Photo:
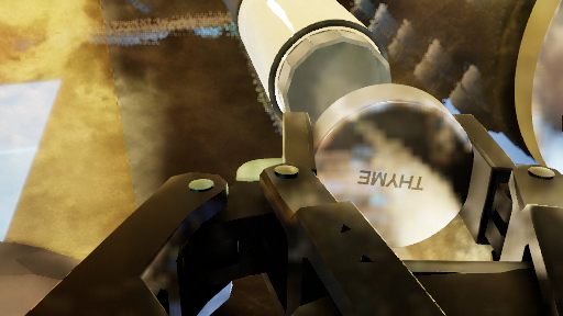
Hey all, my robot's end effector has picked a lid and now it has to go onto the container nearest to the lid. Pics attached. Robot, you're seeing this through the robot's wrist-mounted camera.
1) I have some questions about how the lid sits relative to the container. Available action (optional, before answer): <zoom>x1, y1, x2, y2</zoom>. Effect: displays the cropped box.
<zoom>220, 0, 490, 270</zoom>
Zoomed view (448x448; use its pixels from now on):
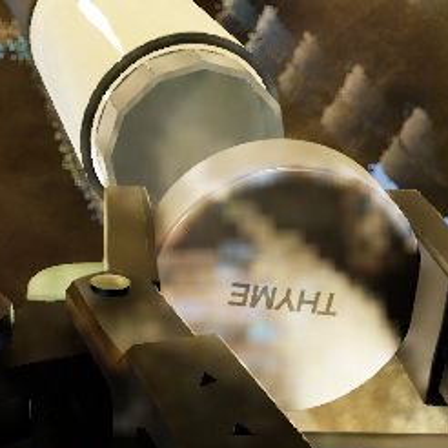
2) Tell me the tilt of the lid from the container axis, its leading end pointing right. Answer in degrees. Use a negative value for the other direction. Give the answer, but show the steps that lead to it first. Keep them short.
Leading end at (268, 263)
10 mm back along its center line: (280, 290)
If it were straight, that would be at (290, 294)
The difference has a component of 10.0 px left
At about 6.06 px/mm, that's 10.0 / 6.06 = 1.7 mm
Its tail end leans asin(1.7 / 10) = 10° that way, so its leading end points right
So: 10
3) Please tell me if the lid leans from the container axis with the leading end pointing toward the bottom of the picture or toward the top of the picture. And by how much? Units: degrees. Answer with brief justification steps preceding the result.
Leading end at (268, 263)
10 mm back along its center line: (280, 290)
If it were straight, that would be at (290, 294)
The difference has a component of 3.8 px toward the top of the picture
At about 5.48 px/mm, that's 3.8 / 5.48 = 0.7 mm
Its tail end leans asin(0.7 / 10) = 4° that way, so its leading end points toward the bottom of the picture
So: down, 4°
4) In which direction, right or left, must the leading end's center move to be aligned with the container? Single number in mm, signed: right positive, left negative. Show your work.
Leading end at (268, 263), container at (196, 154)
Gap along the axis ≈ 38.4 mm
Pushed straight on, it lands at (201, 171)
Its miss has a component of 6.7 px right
Scale that way ≈ 4.84 px/mm
Offset = 6.7 / 4.84 = 1.4 mm
So: -1.4
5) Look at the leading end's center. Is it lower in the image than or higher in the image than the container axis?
lower
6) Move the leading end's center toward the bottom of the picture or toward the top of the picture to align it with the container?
up
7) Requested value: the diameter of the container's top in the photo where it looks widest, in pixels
190 px
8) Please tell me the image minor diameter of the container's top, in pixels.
164 px
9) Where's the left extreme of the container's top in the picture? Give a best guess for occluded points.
(103, 161)
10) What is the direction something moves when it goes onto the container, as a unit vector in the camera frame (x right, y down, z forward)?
[-0.20, -0.48, 0.85]
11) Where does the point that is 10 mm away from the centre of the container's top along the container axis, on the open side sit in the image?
(211, 174)
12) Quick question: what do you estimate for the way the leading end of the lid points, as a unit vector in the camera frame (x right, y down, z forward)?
[-0.03, -0.43, 0.90]
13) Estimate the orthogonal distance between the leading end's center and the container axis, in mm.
4.1 mm
